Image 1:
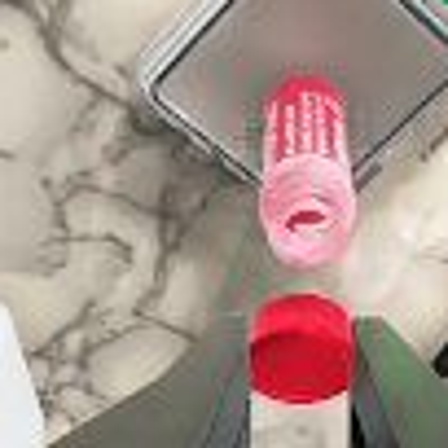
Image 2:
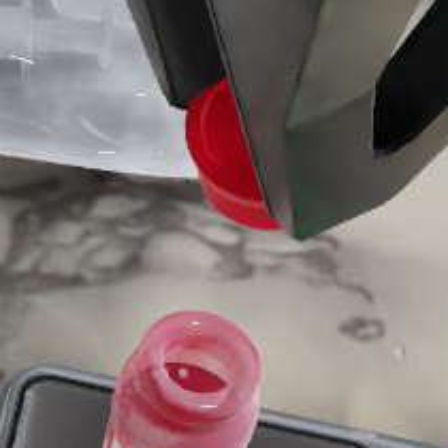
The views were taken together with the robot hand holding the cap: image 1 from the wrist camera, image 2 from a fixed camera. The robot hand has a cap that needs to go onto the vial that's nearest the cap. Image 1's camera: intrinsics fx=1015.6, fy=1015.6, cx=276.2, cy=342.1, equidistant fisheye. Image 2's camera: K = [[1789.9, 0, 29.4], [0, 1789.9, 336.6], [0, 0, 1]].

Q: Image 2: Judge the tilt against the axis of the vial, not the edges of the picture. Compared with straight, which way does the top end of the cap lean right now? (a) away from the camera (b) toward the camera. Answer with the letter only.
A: b

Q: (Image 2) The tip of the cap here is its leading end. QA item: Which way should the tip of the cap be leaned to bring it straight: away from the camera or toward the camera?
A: The tip should be leaned 10° toward the camera.
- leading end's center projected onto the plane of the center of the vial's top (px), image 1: x=299, y=217

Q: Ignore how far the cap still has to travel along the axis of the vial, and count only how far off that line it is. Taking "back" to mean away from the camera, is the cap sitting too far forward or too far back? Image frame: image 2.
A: too far back

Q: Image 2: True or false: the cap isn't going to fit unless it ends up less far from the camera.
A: True
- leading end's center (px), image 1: x=300, y=326
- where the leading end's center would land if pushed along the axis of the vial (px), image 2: x=214, y=338
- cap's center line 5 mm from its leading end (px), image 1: x=300, y=350
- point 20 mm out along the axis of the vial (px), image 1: x=309, y=291
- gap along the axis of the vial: 35.3 mm
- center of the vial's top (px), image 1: x=307, y=233
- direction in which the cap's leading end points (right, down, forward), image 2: [0.12, 0.43, 0.90]
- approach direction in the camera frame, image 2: [-0.09, 0.53, 0.84]
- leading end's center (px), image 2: x=271, y=167
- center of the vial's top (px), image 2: x=199, y=359
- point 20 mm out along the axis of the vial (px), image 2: x=229, y=268

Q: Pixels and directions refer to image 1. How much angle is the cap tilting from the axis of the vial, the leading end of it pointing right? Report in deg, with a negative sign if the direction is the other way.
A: 0
